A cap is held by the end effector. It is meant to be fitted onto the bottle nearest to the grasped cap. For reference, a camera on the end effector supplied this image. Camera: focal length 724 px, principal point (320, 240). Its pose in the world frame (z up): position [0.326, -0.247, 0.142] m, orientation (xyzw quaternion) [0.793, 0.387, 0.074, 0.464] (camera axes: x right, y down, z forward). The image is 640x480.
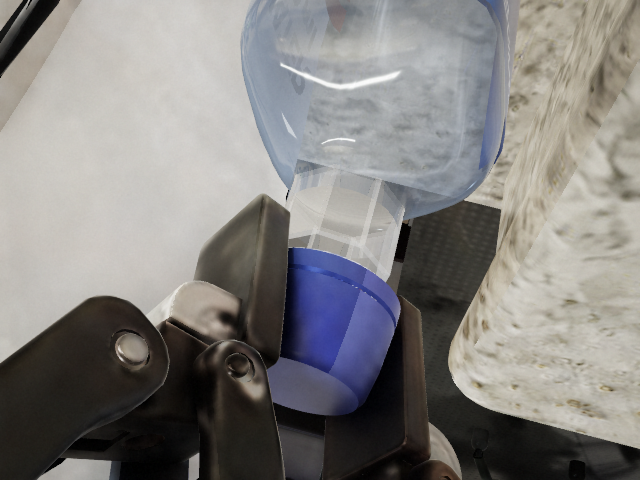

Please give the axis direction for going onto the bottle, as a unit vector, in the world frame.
[0.00, 0.00, -1.00]

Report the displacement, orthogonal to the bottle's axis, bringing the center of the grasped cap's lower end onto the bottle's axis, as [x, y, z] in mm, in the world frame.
[-0.5, -0.4, 0.0]

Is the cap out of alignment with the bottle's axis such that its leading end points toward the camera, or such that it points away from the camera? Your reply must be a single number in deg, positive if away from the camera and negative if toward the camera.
-2.5

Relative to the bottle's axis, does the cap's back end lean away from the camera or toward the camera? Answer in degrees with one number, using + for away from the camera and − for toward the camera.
+2.5

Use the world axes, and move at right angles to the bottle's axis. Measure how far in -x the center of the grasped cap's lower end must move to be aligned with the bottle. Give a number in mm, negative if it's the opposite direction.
+0.5

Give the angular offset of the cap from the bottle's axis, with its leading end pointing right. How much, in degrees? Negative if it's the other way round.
+1.7

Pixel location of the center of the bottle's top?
(327, 268)

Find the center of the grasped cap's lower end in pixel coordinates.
(324, 288)

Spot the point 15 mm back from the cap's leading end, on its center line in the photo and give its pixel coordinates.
(303, 355)

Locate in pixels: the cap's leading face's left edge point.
(250, 265)

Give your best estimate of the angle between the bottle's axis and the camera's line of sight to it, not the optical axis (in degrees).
58.1

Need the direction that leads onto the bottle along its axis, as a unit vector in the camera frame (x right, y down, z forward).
[0.24, -0.79, 0.56]

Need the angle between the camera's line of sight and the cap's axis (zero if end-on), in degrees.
62.2

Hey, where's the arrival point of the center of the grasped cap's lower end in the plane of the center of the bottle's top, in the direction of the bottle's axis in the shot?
(330, 269)

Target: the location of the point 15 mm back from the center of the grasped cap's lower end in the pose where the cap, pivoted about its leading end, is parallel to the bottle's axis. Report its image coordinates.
(305, 354)
